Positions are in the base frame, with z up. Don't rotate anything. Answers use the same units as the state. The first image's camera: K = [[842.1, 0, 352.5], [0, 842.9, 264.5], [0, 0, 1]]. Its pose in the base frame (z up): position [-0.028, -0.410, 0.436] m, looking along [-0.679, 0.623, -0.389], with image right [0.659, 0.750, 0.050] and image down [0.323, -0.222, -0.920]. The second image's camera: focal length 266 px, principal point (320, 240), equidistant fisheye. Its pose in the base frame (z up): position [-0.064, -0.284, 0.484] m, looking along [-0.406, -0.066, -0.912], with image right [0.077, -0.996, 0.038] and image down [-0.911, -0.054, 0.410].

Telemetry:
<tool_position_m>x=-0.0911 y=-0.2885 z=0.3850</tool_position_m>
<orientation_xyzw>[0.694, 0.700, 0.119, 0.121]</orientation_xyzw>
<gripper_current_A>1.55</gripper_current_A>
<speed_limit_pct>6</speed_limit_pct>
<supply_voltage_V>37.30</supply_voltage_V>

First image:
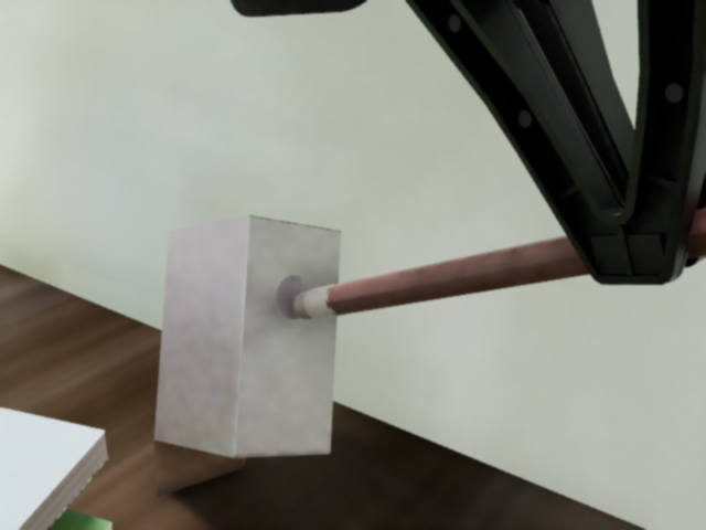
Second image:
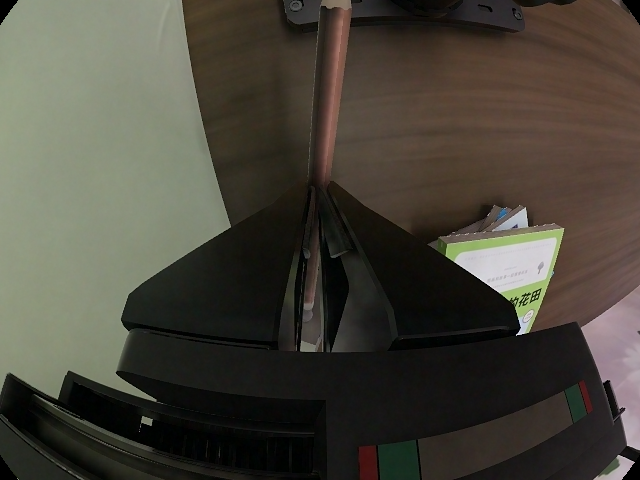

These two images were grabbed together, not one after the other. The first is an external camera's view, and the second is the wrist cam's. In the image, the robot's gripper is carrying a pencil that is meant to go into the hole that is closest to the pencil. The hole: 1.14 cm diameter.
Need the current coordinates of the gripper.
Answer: x=-0.0911 y=-0.2885 z=0.3850
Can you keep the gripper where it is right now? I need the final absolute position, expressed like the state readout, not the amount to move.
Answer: x=-0.0911 y=-0.2885 z=0.3850
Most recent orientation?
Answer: [0.694, 0.700, 0.119, 0.121]
